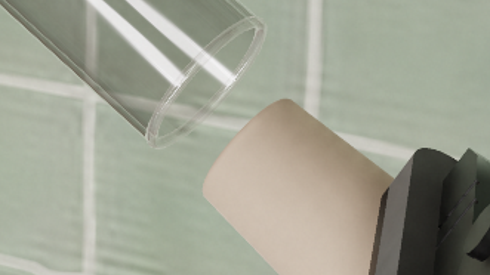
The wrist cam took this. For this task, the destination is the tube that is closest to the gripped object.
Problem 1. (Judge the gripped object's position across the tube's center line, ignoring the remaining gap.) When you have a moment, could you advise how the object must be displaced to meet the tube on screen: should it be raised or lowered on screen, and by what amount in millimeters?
Raised, 3 mm
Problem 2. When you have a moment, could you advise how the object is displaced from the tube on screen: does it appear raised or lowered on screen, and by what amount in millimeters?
Lowered, 3 mm
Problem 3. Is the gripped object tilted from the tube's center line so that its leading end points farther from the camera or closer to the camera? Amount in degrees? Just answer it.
1 degree farther
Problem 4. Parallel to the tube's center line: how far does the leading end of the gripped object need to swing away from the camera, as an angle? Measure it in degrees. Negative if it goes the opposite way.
-1
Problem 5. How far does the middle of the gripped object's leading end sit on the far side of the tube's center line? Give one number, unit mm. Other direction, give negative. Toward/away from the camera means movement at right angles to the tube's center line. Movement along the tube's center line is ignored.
+4
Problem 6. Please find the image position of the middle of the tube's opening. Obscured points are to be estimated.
(211, 86)
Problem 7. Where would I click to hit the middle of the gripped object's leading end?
(244, 145)
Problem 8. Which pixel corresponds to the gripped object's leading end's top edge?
(288, 96)
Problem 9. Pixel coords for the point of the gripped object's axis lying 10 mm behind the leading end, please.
(306, 200)
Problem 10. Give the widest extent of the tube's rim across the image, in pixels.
147
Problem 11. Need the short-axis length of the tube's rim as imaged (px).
36
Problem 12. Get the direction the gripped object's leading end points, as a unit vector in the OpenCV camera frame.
[-0.73, -0.66, 0.19]
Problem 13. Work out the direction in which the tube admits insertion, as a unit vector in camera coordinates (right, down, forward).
[-0.73, -0.66, 0.17]
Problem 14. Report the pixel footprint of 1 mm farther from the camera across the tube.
2.1
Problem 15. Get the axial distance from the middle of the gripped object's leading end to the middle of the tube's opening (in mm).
7
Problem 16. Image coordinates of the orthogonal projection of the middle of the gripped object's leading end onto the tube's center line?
(253, 124)
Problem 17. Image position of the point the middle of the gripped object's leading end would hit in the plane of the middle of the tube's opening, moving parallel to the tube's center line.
(202, 107)
